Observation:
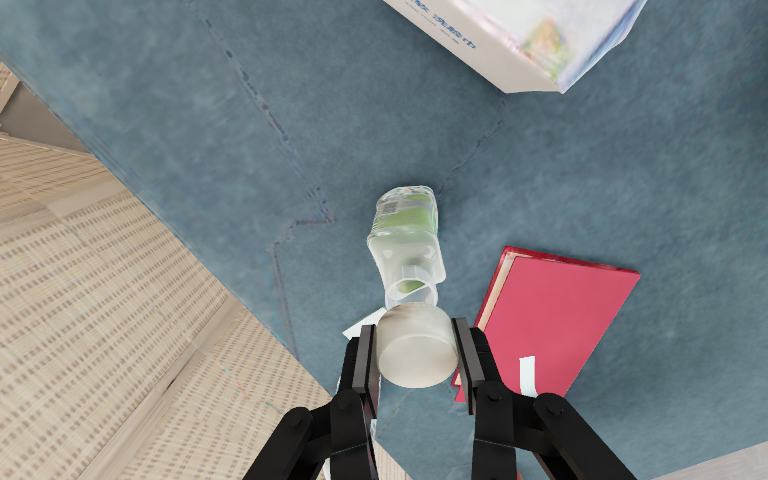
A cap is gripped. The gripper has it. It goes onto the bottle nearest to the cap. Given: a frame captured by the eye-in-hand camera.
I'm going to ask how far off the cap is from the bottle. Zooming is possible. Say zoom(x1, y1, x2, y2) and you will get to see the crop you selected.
zoom(340, 230, 510, 400)
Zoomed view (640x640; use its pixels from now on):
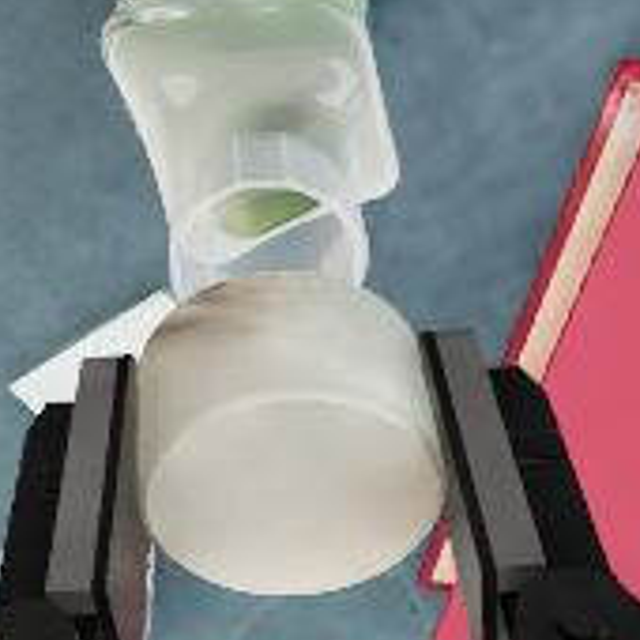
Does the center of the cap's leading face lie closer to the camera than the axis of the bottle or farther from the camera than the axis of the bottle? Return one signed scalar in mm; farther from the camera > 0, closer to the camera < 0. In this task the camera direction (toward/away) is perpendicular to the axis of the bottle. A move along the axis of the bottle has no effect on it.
-6.5
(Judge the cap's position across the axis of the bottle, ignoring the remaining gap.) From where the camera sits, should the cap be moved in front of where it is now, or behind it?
behind
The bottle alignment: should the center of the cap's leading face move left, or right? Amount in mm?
Right, 0.1 mm
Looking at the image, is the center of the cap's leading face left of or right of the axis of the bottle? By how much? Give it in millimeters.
Left, 0.1 mm
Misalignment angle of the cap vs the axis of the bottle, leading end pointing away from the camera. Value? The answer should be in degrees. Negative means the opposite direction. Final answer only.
-7
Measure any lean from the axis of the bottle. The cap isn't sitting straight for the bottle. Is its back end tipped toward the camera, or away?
Away
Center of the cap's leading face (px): (278, 379)
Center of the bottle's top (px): (267, 263)
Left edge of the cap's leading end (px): (138, 392)
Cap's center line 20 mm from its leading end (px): (292, 503)
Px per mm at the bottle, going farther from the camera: 5.0
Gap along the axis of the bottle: 36.8 mm
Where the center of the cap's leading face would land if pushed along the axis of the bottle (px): (262, 230)
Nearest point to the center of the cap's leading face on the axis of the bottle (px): (283, 416)
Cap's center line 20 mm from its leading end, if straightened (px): (290, 490)
